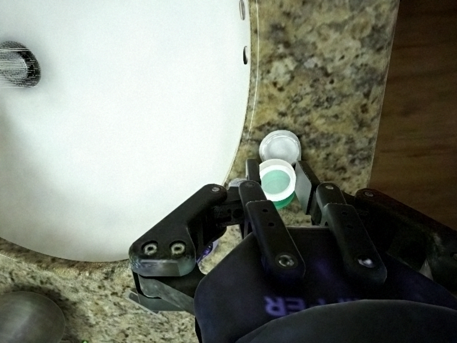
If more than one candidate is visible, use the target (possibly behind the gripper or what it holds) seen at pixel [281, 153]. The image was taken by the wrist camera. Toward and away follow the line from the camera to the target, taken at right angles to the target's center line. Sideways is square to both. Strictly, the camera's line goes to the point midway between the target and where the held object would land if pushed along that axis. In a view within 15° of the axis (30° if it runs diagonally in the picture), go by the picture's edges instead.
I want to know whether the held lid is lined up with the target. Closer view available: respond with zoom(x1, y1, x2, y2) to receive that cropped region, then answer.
zoom(220, 110, 340, 230)
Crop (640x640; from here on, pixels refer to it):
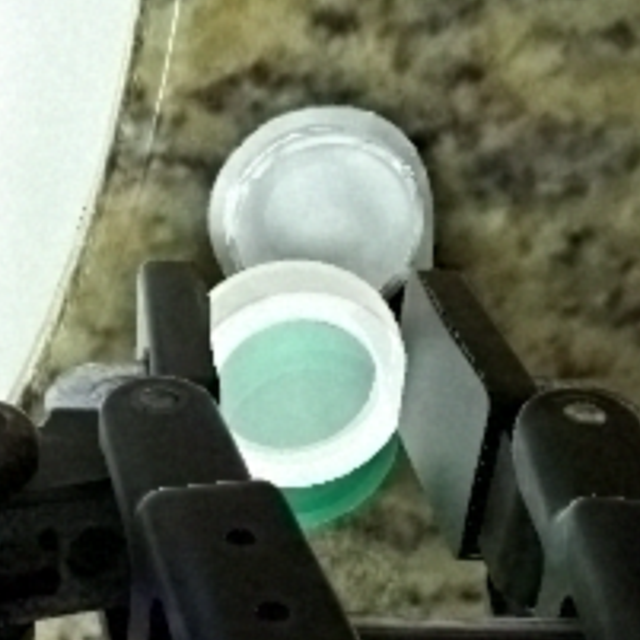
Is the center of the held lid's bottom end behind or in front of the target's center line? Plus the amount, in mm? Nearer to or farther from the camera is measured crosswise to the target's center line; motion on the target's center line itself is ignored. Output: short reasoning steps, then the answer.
Leading end at x=286, y=364, target at x=326, y=229
Gap along the axis ≈ 7.5 mm
Pushed straight on, it lands at x=278, y=341
Its miss has a component of 86.0 px away from the viewer
Scale that way ≈ 6.37 px/mm
Offset = 86.0 / 6.37 = 13.5 mm
Answer: behind, 13.5 mm
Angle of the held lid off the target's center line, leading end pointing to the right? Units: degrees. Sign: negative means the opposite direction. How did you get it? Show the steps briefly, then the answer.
Leading end at x=286, y=364
10 mm back along its center line: x=297, y=398
If it were straight, that would be at x=298, y=397
The difference has a component of 0.6 px to the left
At about 7.63 px/mm, that's 0.6 / 7.63 = 0.1 mm
Its tail end leans asin(0.1 / 10) = 1° that way, so its leading end points to the right
Answer: +1
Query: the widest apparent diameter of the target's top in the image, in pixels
199 px
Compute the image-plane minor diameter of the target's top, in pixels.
177 px
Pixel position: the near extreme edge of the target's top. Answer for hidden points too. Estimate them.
x=292, y=143
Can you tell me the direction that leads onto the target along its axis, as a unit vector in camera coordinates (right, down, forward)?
[0.02, -0.42, 0.91]
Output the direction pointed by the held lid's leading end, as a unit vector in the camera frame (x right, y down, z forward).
[0.02, -0.43, 0.90]
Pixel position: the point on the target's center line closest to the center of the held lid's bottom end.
x=336, y=248
